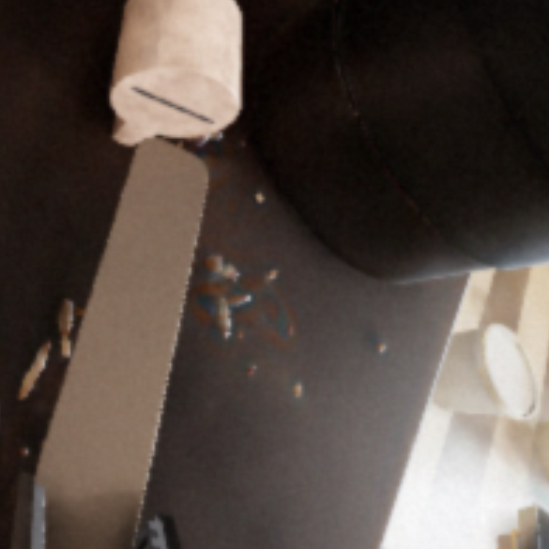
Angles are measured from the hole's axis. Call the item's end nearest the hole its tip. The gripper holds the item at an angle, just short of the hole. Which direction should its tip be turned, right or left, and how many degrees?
Left, 9 degrees

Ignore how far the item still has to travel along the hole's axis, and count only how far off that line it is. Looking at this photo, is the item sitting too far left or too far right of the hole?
It's sitting too far right.

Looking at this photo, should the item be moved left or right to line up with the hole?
It should be moved left.
